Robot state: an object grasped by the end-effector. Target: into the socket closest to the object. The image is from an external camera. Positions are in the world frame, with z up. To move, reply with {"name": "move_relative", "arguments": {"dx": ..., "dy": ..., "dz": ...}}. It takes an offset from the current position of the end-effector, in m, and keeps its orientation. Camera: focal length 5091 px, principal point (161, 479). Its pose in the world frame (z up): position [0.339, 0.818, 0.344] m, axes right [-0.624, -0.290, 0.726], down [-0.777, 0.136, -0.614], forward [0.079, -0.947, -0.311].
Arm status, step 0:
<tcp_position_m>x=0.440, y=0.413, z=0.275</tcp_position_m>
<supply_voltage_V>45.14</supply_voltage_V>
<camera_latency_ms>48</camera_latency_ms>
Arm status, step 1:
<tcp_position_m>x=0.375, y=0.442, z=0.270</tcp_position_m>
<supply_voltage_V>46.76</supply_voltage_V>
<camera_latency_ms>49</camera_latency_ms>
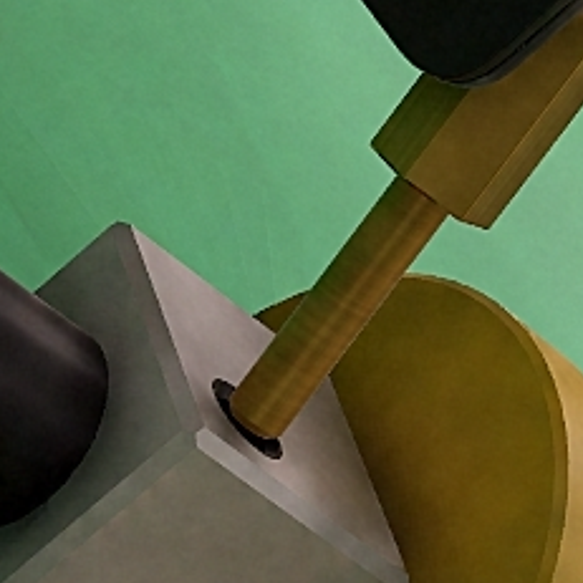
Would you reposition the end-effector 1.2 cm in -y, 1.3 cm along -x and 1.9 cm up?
{"name": "move_relative", "arguments": {"dx": -0.013, "dy": -0.012, "dz": 0.019}}

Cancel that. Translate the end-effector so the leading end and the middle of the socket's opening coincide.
{"name": "move_relative", "arguments": {"dx": 0.001, "dy": -0.004, "dz": -0.001}}
